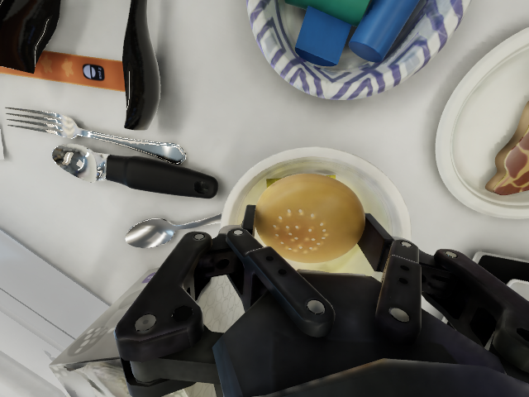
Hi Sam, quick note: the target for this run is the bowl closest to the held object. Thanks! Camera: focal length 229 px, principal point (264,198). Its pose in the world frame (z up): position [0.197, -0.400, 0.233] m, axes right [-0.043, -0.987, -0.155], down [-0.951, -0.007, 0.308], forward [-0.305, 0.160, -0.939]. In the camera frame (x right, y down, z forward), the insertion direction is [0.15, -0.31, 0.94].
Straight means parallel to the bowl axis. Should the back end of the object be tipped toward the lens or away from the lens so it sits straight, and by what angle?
Toward the lens, 20°

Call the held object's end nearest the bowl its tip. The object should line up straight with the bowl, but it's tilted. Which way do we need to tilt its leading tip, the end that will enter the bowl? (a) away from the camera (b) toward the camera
a

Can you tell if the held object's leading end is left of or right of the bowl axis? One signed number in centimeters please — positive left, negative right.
0.08

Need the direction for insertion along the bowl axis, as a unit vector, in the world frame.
[0.00, 0.00, -1.00]

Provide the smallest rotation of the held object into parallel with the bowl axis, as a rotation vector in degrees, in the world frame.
[1, 20, 0]

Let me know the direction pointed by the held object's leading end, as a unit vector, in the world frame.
[0.34, -0.01, -0.94]

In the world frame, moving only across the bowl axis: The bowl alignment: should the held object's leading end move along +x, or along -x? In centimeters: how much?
-x, 2.96 cm

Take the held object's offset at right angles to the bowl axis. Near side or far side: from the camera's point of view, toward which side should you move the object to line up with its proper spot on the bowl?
Far side

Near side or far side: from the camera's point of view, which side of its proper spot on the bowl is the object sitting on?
Near side
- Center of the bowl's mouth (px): (309,241)
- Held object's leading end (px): (307,218)
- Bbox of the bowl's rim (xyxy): [228, 157, 400, 309]
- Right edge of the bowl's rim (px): (401,239)
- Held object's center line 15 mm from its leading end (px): (307,234)
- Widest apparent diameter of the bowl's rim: 173 px
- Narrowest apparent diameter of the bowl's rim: 151 px
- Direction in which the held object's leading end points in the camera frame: [0.14, -0.61, 0.78]
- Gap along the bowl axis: 2.19 cm
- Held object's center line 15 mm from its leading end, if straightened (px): (307,227)
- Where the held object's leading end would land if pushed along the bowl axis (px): (306,207)
